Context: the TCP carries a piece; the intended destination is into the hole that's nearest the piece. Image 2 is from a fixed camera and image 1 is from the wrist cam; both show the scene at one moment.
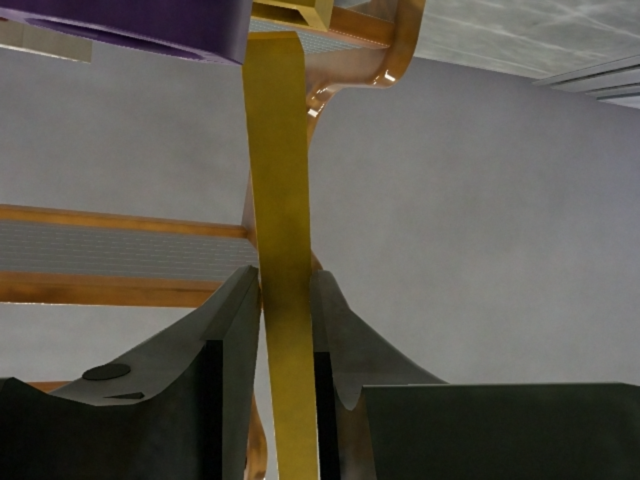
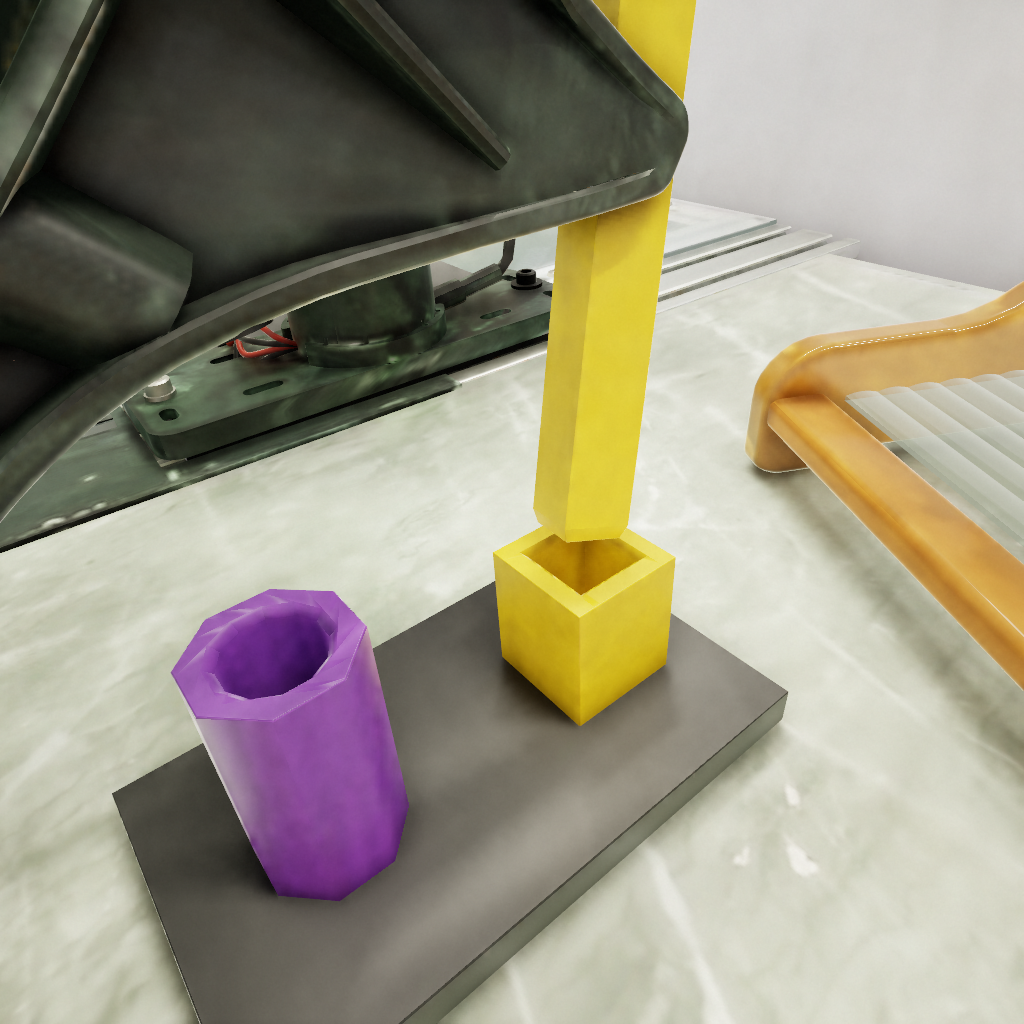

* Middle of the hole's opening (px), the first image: [265, 11]
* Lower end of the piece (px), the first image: [270, 34]
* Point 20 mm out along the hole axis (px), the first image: [251, 102]
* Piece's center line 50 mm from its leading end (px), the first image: [283, 230]
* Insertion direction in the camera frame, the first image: [0.18, -0.96, -0.23]
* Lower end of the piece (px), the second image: [578, 530]
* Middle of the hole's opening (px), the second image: [582, 554]
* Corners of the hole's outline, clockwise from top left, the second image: [523, 552], [584, 518], [643, 555], [580, 594]
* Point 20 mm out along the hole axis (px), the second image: [582, 468]
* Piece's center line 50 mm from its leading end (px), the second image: [607, 265]
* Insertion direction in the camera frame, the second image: [0.06, 0.82, 0.57]
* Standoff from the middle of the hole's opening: 4.5 mm
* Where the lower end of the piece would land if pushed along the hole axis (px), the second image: [578, 548]
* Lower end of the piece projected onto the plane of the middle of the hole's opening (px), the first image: [274, 13]
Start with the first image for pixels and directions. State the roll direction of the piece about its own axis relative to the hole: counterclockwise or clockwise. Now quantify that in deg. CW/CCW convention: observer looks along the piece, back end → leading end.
Clockwise, 14 deg
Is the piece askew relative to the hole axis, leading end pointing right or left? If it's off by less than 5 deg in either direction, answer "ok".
Left
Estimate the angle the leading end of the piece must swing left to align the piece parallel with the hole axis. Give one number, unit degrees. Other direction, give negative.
-13
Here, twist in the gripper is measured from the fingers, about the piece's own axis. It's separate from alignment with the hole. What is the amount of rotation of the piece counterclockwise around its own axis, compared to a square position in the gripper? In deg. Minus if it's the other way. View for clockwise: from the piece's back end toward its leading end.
-5
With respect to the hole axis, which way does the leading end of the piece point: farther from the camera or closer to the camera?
Closer
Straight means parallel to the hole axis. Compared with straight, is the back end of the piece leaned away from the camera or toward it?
Away from the camera
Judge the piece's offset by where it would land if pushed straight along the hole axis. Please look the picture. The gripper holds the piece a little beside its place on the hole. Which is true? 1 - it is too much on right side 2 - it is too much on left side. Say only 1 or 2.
1
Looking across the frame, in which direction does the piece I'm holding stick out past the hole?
To the right.
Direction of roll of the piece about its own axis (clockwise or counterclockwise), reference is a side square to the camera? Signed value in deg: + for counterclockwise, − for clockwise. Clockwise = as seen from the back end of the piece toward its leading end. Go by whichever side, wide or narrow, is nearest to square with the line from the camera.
0
